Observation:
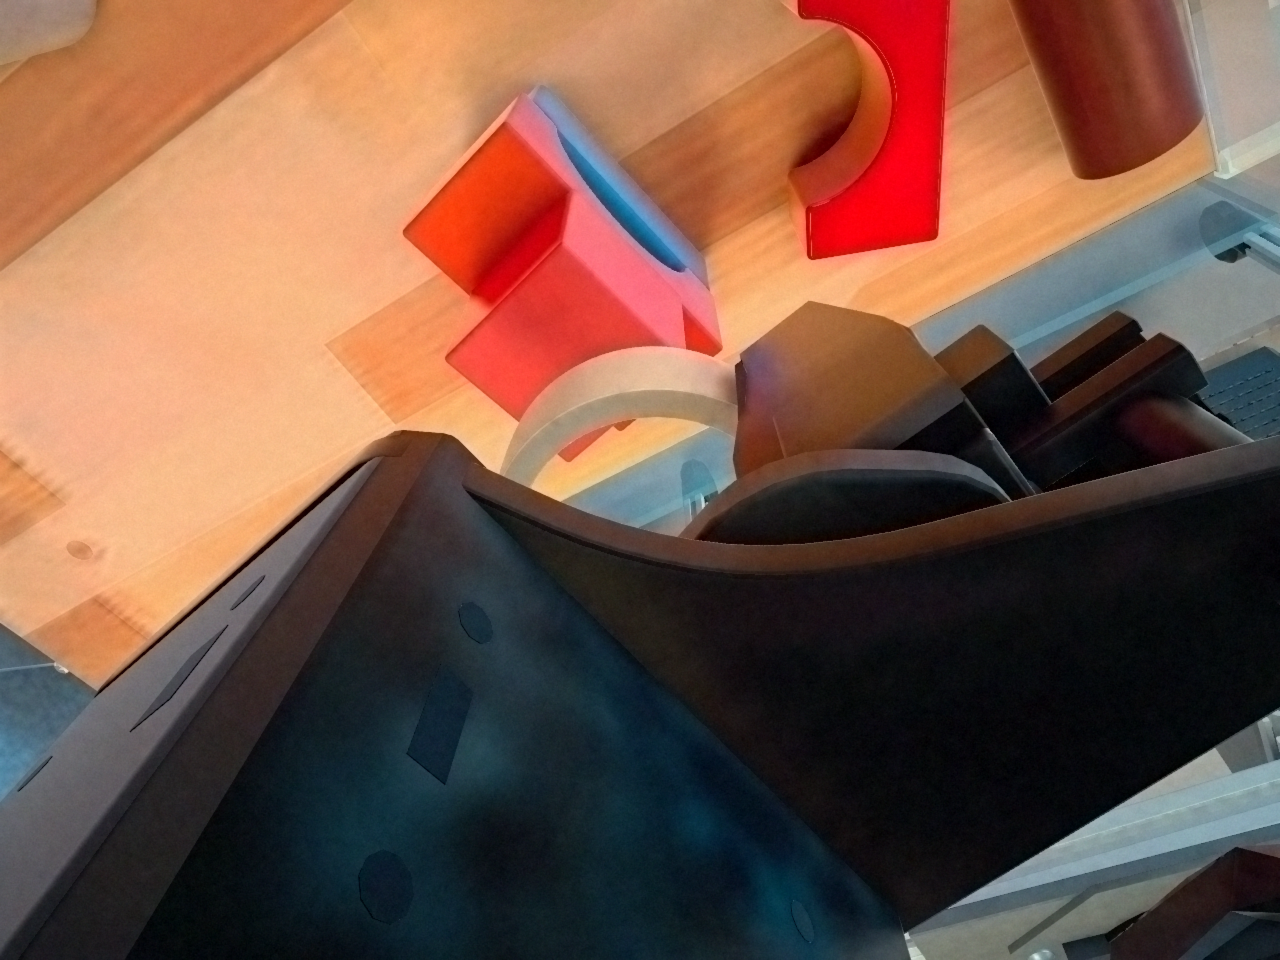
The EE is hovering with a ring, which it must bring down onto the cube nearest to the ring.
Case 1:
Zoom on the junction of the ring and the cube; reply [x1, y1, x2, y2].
[250, 20, 920, 690]
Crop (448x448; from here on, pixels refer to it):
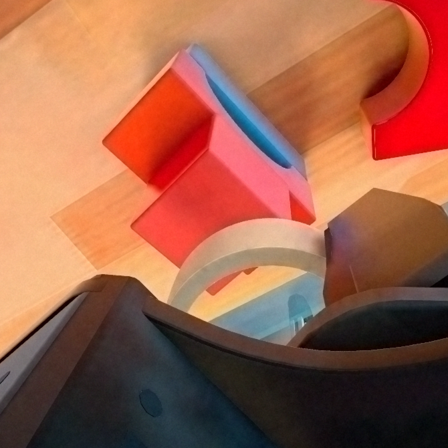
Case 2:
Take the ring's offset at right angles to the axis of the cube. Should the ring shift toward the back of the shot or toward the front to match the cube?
Toward the front
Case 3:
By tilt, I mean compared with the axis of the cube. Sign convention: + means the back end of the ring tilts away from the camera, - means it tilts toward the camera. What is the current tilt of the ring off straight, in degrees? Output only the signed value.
-8
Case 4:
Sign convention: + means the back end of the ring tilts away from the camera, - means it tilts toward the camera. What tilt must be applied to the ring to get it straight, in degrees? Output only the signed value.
+8
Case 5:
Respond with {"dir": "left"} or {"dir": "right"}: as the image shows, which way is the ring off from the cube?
{"dir": "right"}
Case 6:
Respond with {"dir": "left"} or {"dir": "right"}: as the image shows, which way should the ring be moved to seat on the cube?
{"dir": "left"}
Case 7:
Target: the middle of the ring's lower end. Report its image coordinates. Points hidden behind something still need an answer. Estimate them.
[269, 312]
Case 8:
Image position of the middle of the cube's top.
[210, 229]
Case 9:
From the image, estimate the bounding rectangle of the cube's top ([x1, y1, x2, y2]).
[127, 148, 293, 298]
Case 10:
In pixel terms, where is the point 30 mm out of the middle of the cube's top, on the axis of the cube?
[200, 296]
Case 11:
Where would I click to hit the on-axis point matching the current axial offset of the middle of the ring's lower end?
[199, 302]
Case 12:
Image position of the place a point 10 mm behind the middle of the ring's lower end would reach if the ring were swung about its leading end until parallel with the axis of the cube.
[270, 342]
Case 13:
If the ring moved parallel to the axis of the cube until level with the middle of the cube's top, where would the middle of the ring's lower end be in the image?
[267, 238]
